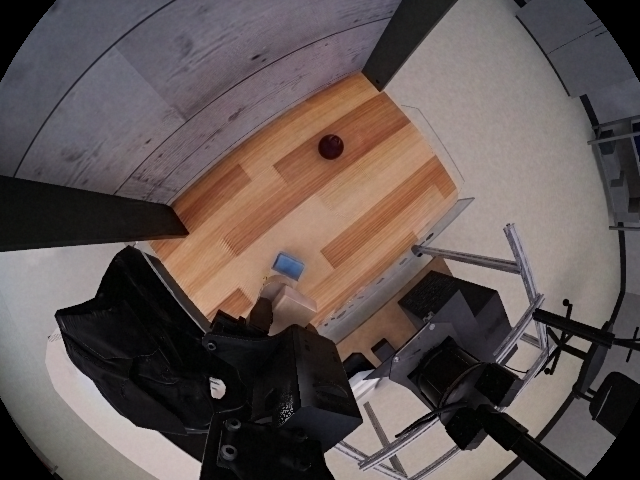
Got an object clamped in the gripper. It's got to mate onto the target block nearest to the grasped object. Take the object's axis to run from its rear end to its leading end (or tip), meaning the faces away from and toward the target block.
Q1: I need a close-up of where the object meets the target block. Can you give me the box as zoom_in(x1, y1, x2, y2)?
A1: zoom_in(220, 250, 350, 380)
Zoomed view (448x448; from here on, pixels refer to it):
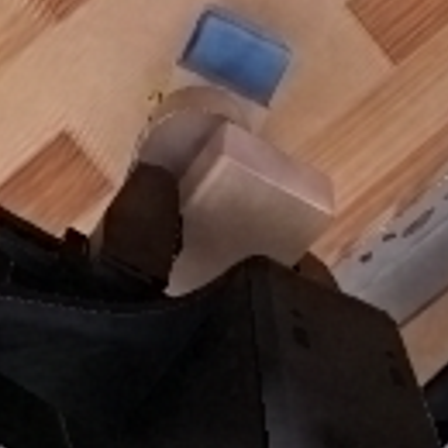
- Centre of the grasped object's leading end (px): (211, 235)
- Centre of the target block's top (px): (196, 166)
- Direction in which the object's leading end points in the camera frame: [-0.05, -0.36, 0.93]
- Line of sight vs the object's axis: 40.0 degrees
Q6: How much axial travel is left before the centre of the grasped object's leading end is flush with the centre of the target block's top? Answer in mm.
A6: Hard to tell from this far: roughly 7 to 29 mm. A closer look would settle it.
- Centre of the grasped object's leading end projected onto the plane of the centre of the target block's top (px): (211, 217)
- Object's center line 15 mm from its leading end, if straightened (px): (210, 260)
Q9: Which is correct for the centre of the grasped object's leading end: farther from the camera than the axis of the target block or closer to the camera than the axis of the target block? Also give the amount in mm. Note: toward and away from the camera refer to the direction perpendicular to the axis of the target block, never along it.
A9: Farther, 13.3 mm
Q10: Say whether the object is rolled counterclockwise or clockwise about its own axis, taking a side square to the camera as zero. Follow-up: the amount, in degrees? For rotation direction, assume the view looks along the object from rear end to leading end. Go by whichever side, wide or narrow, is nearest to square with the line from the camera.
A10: Clockwise, 24.9 degrees
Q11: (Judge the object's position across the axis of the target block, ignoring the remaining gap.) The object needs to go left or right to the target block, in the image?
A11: Left
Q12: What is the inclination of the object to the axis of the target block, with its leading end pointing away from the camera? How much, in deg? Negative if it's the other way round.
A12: -18.3
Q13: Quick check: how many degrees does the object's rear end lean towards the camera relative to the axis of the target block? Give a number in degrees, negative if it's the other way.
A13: -18.3
